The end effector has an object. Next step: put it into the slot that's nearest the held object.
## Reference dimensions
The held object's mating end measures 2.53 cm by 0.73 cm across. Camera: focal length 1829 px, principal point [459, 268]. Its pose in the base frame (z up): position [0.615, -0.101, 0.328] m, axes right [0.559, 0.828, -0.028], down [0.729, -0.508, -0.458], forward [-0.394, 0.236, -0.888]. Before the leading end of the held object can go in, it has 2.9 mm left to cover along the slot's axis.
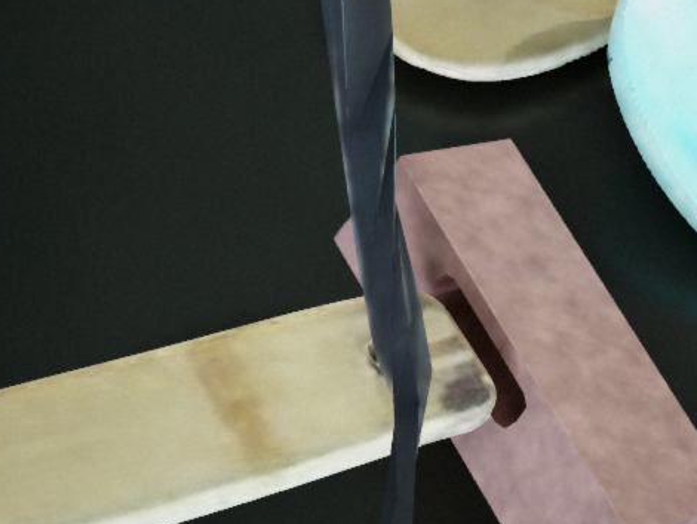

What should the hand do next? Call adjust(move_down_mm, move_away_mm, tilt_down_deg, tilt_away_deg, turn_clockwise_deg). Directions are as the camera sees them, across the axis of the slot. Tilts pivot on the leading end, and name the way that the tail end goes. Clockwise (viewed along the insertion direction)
adjust(0.1, 0.4, 0, -2, 3)

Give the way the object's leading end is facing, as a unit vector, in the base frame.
[0.01, 0.84, -0.55]

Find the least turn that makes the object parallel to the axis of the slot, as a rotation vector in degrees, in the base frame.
[-2, 0, 1]

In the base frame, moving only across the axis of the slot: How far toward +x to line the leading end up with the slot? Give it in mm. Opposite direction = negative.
-0.2

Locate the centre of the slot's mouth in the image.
[475, 350]

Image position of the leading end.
[464, 353]

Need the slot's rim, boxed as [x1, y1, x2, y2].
[420, 267, 532, 434]

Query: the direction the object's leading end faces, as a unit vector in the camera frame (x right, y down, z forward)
[0.72, -0.17, 0.68]

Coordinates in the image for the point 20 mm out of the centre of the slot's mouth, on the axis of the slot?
[384, 375]

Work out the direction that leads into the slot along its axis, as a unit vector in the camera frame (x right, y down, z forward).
[0.70, -0.15, 0.70]

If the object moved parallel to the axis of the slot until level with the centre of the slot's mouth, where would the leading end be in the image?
[476, 349]

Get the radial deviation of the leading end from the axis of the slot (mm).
0.5 mm
